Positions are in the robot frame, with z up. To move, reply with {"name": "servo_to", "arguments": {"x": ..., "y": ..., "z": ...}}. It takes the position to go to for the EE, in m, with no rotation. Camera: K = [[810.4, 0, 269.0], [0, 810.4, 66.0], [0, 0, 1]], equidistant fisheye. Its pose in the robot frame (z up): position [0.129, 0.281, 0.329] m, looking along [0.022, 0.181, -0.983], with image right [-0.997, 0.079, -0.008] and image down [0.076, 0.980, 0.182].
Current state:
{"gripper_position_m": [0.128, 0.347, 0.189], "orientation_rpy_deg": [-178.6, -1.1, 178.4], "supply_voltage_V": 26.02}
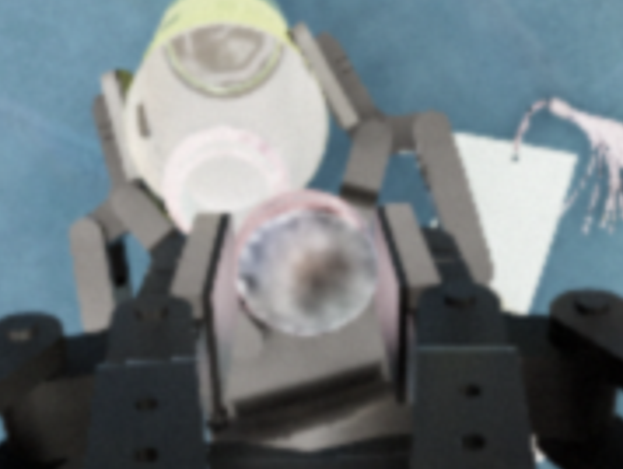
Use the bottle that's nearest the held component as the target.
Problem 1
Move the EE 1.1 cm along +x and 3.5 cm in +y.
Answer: {"name": "servo_to", "arguments": {"x": 0.139, "y": 0.382, "z": 0.189}}
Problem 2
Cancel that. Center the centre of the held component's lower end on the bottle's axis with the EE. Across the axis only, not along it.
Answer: {"name": "servo_to", "arguments": {"x": 0.145, "y": 0.345, "z": 0.189}}
